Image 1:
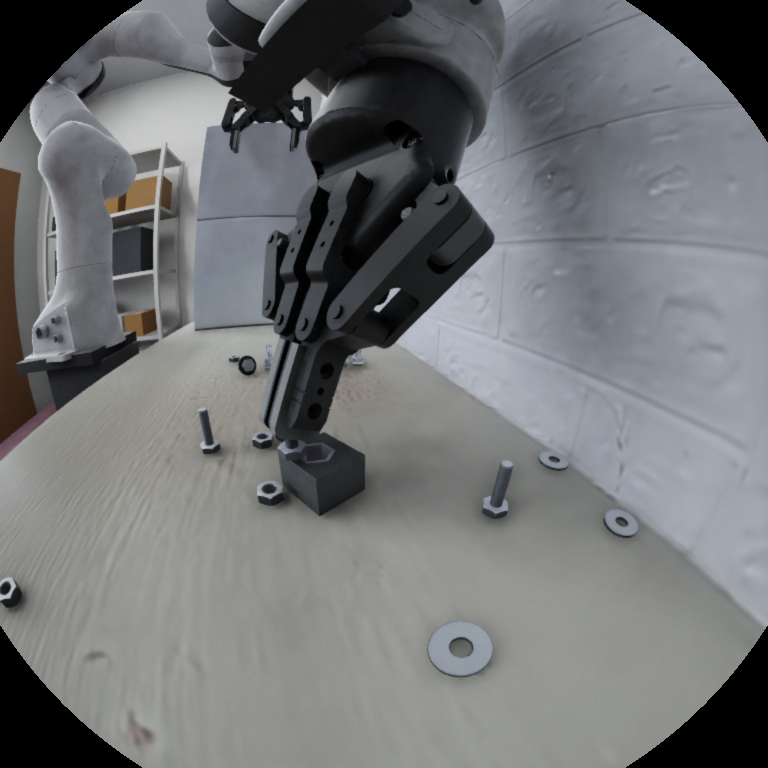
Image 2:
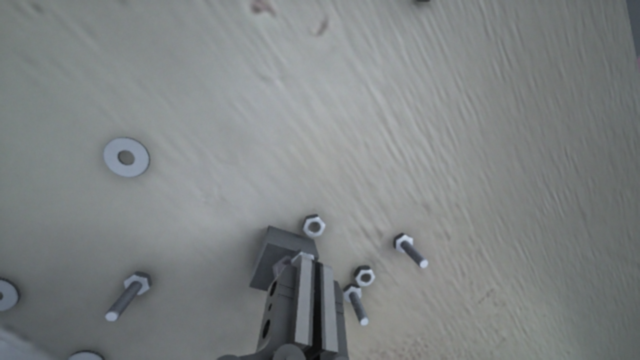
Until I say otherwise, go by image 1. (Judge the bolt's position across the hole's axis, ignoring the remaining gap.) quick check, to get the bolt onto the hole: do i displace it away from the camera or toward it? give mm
away from the camera, 2.3 mm
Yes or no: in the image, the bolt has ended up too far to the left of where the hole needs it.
Yes
